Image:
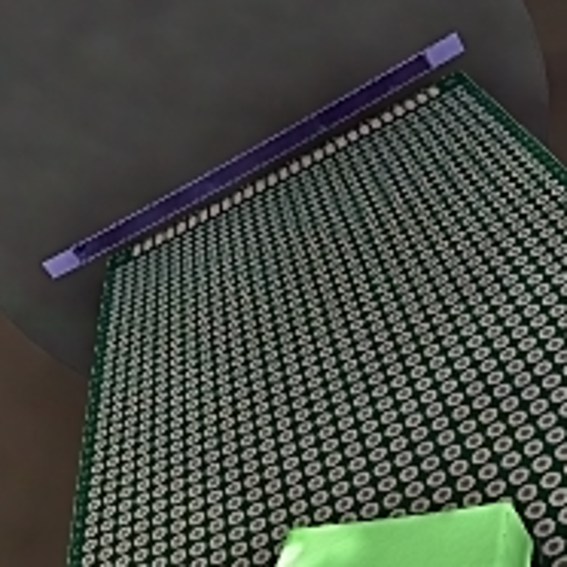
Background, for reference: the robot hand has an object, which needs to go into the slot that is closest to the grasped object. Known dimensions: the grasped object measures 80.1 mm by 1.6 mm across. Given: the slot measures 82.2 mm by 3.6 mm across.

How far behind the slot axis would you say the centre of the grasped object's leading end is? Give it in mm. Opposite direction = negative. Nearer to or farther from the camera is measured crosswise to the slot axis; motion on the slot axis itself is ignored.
+2.6

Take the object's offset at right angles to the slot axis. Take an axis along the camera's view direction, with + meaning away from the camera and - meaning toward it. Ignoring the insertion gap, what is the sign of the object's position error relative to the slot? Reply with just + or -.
+

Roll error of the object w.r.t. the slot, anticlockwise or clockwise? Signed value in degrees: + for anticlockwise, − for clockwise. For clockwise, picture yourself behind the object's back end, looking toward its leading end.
-1.3

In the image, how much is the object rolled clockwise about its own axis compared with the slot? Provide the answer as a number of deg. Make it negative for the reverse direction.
+1.3

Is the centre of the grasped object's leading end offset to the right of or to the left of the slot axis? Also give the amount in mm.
6.5 mm right

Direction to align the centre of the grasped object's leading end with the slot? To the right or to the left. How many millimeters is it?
6.5 mm left

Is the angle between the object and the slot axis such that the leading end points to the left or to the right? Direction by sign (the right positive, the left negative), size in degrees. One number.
-0.6

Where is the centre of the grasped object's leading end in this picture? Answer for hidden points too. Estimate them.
(283,170)

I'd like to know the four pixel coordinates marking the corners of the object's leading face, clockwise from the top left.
(108,257), (459,69), (462,76), (112,263)

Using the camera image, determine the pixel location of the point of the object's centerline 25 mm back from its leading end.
(299,225)

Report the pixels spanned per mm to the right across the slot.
5.0

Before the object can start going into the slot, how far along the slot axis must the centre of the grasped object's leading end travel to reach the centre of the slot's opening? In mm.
1.6 mm

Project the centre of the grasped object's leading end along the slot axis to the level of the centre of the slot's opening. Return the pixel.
(282,167)

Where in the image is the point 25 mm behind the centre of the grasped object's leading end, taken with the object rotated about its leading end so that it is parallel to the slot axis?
(298,227)
